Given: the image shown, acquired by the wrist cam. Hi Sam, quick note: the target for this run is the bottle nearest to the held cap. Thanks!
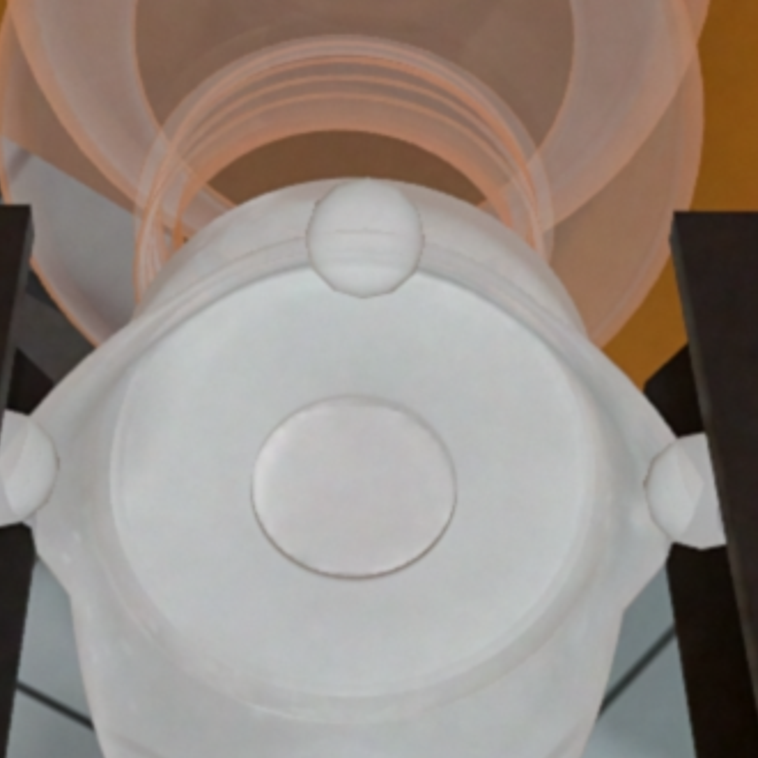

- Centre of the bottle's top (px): (338, 291)
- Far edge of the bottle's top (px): (331, 461)
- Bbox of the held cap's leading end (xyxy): [114, 177, 597, 622]
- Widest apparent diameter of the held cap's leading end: 483 px
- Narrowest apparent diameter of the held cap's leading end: 443 px
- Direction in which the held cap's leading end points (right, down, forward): [-0.05, -0.30, 0.95]
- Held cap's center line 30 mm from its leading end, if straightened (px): (348, 652)
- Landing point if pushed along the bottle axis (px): (362, 273)
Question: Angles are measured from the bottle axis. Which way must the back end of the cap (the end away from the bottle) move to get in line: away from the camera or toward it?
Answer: Away from the camera
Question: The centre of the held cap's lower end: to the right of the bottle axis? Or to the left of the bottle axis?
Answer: Right
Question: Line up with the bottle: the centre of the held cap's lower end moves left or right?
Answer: Left
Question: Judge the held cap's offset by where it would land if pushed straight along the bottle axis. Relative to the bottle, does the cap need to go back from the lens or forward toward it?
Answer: Back from the lens, 2.0 mm.
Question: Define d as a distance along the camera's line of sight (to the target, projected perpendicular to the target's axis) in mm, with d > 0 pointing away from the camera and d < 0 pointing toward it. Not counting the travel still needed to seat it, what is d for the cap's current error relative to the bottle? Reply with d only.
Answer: -2.0
